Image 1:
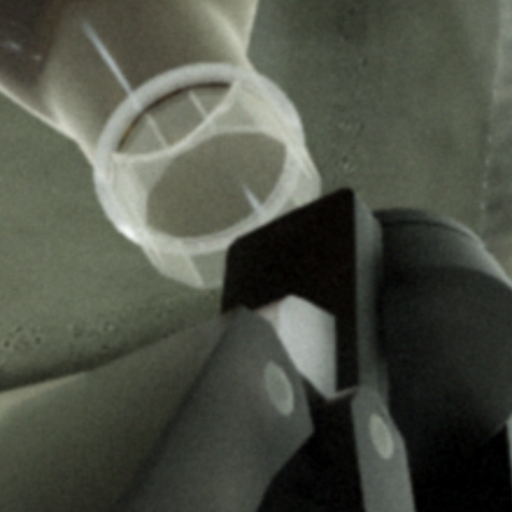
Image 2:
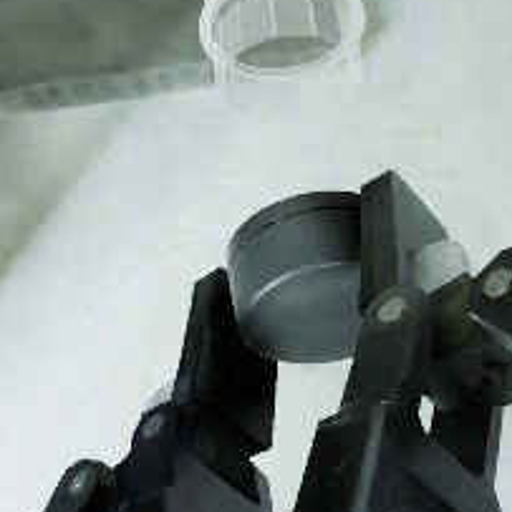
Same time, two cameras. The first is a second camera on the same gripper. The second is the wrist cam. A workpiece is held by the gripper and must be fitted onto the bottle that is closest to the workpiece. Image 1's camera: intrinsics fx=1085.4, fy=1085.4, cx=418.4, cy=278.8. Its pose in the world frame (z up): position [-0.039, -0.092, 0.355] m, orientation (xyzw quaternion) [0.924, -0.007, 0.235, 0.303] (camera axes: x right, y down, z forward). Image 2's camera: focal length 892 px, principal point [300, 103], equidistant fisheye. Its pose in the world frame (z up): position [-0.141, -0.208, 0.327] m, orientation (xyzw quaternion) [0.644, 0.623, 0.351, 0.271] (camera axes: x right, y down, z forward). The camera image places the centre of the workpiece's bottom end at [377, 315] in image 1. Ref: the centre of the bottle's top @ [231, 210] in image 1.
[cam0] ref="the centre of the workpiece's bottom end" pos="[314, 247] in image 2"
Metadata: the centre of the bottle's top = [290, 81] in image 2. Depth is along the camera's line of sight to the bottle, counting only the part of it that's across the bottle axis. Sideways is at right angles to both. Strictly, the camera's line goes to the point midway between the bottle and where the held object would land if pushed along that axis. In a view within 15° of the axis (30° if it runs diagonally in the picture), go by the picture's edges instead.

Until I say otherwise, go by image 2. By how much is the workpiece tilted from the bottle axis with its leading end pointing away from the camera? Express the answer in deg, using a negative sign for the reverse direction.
6
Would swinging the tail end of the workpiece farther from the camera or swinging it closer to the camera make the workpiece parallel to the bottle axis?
farther
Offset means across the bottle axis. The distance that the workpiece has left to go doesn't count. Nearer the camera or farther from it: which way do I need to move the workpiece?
Nearer the camera.
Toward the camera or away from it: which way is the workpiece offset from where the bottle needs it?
Away
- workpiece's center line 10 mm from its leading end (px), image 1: [398, 353]
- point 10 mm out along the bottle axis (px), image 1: [250, 240]
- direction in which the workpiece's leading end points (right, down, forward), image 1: [-0.34, -0.53, 0.78]
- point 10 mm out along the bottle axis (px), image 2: [295, 116]
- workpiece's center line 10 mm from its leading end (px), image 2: [323, 287]
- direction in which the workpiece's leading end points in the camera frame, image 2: [-0.17, -0.71, 0.69]
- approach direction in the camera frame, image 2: [-0.11, -0.79, 0.61]
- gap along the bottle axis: 37 mm
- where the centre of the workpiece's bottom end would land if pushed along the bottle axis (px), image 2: [295, 110]
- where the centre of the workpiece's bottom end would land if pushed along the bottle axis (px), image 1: [292, 195]
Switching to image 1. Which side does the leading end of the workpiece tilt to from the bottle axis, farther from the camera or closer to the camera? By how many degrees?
6° farther
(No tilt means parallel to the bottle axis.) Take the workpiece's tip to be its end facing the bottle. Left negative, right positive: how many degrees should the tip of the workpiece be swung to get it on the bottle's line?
-4°
